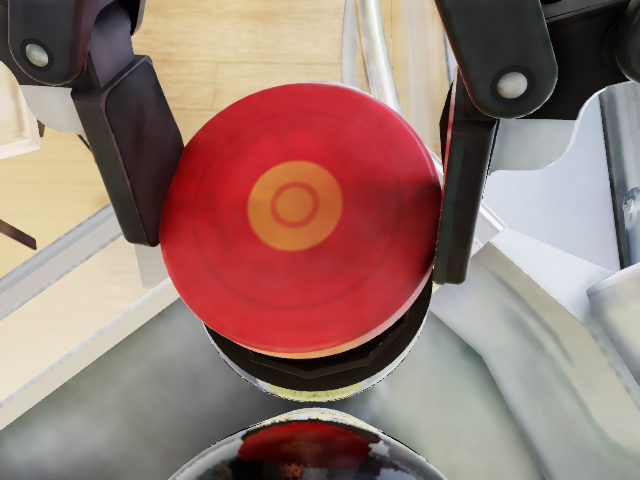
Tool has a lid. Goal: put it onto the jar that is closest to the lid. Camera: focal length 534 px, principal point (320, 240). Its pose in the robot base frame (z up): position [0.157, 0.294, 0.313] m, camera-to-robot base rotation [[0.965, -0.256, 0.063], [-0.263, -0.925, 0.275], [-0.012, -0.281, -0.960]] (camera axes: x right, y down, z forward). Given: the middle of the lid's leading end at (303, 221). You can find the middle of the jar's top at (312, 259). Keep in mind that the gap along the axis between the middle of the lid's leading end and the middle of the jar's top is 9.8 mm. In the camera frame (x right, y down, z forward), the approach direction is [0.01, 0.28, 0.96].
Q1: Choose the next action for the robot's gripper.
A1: Swing the lid's upper end 7 degrees right and 2 degrees closer to the camera, pivoting on its bottom. Shift the lid 1.1 mm right and 7.1 mm closer to the camera. Then guide it straight on.
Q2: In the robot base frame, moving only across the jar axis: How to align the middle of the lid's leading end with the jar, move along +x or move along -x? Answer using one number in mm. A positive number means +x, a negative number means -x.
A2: 0.1
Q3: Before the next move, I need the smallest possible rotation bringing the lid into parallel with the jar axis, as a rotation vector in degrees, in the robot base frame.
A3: [3, 7, 0]
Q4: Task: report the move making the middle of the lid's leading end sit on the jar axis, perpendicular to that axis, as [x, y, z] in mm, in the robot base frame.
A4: [0.1, -7.1, 0.0]
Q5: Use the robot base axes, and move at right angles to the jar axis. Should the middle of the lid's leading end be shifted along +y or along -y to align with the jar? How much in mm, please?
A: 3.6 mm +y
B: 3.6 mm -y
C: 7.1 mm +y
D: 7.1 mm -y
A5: D
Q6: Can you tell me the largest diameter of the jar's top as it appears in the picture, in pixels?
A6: 229 px
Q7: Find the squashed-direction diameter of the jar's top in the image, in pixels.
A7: 218 px
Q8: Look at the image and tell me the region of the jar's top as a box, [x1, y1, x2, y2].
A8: [197, 154, 426, 377]
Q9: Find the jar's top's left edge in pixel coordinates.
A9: (197, 273)
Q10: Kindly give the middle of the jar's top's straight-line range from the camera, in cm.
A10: 13.4 cm
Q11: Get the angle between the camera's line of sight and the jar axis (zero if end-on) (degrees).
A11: 14 degrees
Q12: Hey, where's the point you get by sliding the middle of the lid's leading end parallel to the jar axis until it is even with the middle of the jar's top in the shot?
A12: (304, 233)
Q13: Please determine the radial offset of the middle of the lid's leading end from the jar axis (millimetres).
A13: 7.1 mm
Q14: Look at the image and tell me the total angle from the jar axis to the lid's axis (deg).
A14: 8 degrees
